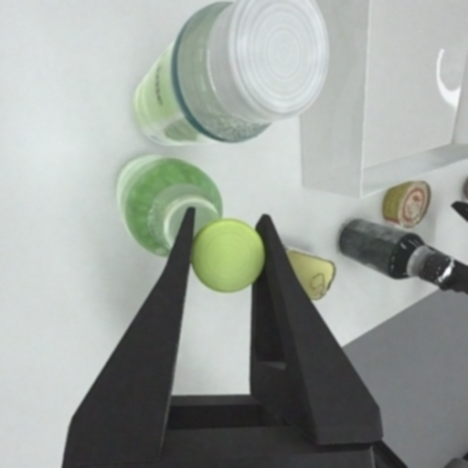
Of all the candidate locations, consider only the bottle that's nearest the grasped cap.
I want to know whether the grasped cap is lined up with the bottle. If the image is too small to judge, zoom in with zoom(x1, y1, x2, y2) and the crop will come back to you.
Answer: zoom(140, 160, 300, 320)
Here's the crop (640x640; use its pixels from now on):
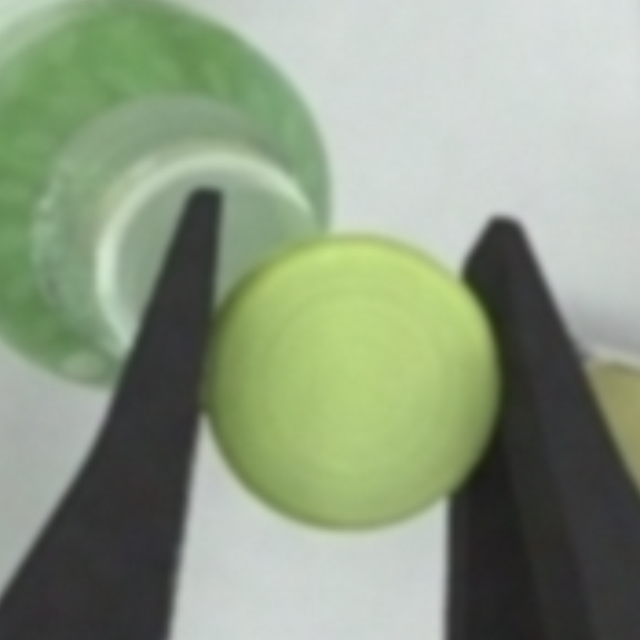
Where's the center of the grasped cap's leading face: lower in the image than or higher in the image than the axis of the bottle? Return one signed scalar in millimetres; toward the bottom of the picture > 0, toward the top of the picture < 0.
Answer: 4.3
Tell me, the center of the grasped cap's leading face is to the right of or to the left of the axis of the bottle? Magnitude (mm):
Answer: 4.8 mm right
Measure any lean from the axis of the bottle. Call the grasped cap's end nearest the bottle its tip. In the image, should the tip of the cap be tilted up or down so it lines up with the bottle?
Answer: up
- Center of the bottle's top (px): (240, 292)
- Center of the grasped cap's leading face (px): (342, 374)
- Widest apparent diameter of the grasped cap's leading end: 280 px
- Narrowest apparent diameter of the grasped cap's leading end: 275 px
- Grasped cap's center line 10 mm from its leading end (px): (353, 383)
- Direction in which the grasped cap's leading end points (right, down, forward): [-0.15, -0.01, 0.99]
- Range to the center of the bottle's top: 12.6 cm
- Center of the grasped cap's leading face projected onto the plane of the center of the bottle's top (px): (278, 319)
